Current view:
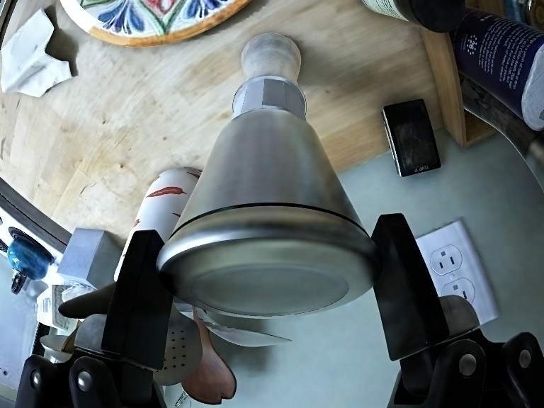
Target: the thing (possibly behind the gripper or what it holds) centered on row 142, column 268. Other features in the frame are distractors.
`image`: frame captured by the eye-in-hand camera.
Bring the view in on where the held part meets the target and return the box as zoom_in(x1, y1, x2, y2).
zoom_in(120, 50, 420, 350)
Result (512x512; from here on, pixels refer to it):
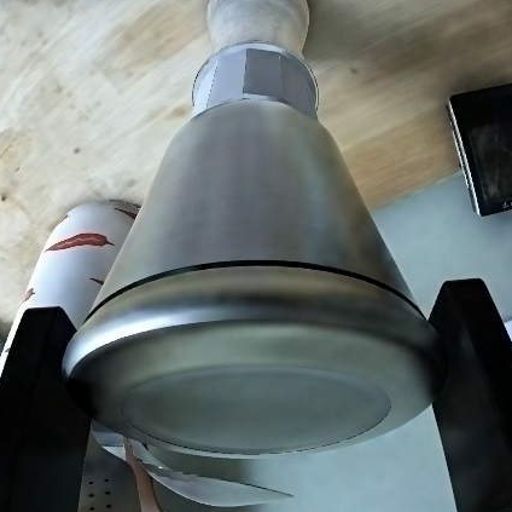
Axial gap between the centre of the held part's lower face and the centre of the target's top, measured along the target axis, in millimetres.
16.2 mm
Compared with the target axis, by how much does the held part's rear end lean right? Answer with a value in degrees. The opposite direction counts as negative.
1
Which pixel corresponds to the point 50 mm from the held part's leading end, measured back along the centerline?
(255, 354)
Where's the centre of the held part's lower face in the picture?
(252, 180)
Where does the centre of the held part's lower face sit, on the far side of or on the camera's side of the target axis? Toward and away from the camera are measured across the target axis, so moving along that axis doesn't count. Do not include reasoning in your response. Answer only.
Camera's side
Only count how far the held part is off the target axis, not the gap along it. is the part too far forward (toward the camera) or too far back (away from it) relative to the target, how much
too far forward, 3.6 mm
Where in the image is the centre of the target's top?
(254, 157)
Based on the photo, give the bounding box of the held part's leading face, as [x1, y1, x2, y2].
[161, 98, 343, 242]
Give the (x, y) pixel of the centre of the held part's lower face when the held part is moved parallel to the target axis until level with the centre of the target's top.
(253, 147)
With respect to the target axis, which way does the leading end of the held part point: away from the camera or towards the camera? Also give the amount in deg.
Towards, 1°
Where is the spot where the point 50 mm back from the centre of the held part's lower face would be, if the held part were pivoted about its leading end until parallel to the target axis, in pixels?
(248, 351)
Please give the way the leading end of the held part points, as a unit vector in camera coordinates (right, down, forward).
[-0.02, -0.76, 0.65]
